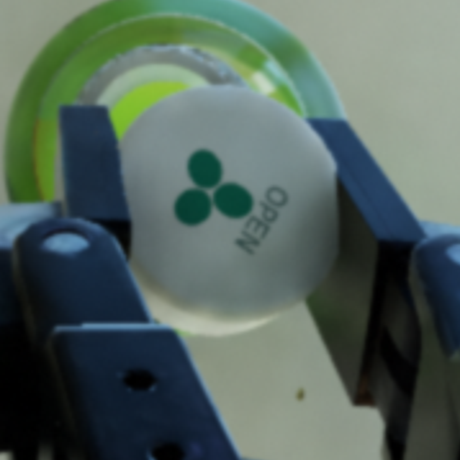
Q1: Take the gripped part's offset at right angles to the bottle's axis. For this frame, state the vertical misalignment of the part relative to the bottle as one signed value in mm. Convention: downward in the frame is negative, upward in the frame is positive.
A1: -12.8 mm
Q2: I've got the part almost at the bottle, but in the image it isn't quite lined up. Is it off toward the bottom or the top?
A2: bottom
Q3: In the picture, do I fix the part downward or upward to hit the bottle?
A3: Fix it upward in the picture.
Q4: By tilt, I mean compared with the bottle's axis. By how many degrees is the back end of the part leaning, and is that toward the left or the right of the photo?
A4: 10°, toward the right.
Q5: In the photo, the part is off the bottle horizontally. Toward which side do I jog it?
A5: The left side
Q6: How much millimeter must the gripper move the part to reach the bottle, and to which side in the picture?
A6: 5.6 mm to the left
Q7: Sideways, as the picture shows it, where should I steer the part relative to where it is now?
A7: Further left
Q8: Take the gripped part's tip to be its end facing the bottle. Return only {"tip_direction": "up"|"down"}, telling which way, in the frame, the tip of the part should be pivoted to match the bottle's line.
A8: {"tip_direction": "up"}
